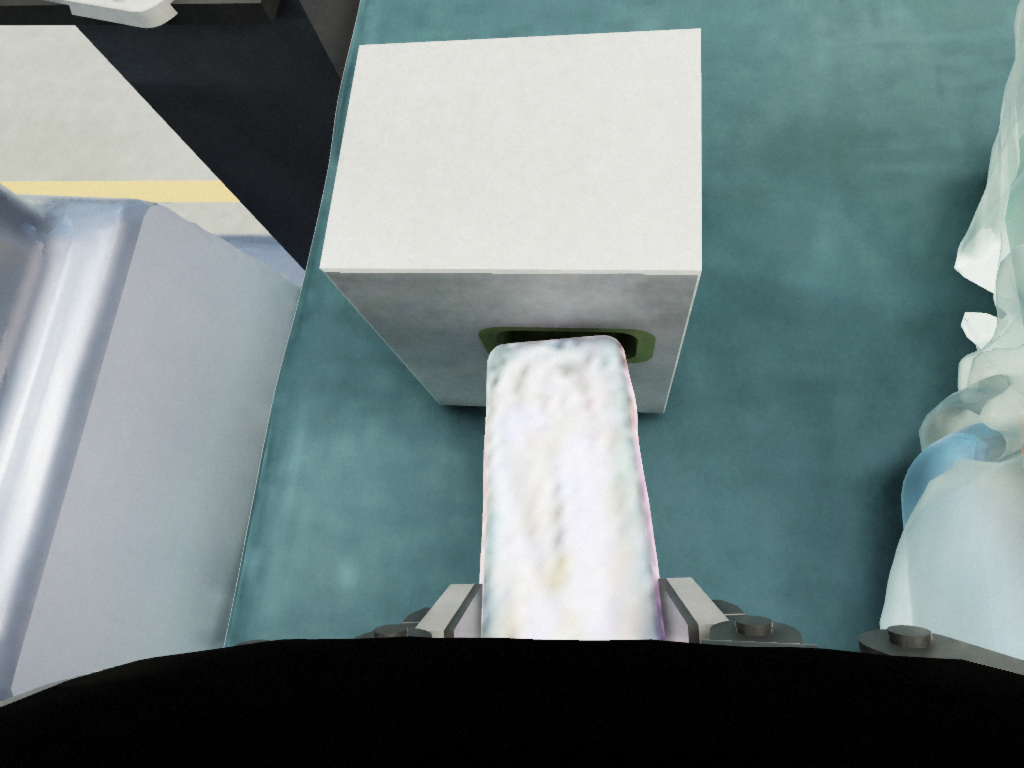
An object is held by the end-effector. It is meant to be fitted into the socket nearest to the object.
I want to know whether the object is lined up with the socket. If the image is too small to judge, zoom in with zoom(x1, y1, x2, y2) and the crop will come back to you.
zoom(310, 200, 840, 730)
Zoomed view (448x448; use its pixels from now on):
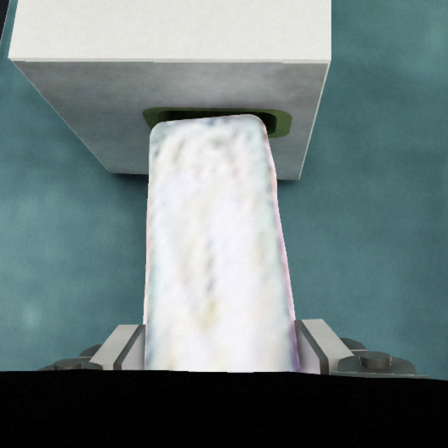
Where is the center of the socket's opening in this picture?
[217, 123]
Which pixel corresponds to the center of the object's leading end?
[208, 130]
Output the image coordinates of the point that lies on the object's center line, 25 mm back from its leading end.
[212, 199]
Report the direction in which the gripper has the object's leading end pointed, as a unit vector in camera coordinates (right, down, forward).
[-0.01, -0.82, 0.57]
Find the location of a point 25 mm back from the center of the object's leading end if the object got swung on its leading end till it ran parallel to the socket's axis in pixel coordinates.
[203, 208]
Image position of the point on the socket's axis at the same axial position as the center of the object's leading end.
[216, 136]
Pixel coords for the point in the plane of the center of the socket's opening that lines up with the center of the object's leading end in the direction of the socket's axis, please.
[209, 116]
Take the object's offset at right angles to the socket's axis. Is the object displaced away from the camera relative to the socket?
No
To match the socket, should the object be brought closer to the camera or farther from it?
Farther
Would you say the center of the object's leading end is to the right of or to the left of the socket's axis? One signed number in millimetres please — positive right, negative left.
-2.7
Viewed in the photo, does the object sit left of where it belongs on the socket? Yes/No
Yes
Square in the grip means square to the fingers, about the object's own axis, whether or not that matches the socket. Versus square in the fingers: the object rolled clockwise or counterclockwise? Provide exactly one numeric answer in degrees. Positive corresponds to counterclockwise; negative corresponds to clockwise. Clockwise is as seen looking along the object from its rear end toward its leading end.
1
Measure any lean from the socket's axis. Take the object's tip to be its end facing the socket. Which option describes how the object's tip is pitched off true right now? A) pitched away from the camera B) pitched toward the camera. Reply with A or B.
A
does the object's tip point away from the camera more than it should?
yes
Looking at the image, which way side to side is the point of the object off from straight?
Left
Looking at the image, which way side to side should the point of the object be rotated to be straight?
Right
